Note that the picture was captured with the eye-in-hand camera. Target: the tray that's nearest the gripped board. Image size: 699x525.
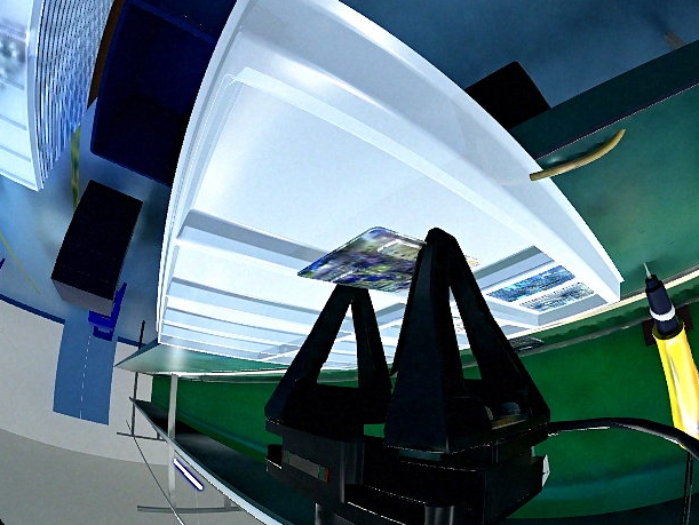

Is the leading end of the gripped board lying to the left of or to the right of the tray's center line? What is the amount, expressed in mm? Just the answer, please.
0.4 mm left

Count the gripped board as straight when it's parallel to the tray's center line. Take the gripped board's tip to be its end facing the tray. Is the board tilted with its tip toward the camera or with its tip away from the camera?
It's tilted 5° with its tip toward the camera.

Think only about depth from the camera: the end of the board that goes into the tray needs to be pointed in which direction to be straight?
Away from the camera

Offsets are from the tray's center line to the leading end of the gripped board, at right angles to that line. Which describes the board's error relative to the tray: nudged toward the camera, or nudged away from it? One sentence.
It's nudged away from the camera.

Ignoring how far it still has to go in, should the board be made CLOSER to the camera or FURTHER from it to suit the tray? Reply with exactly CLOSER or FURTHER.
CLOSER

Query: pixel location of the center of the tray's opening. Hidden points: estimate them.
[390, 251]

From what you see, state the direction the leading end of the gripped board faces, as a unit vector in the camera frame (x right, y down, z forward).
[-0.04, -0.92, 0.38]

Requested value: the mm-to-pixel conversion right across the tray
2.3

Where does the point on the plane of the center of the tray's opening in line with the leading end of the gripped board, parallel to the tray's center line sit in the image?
[390, 259]

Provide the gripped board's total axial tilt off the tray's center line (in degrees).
5
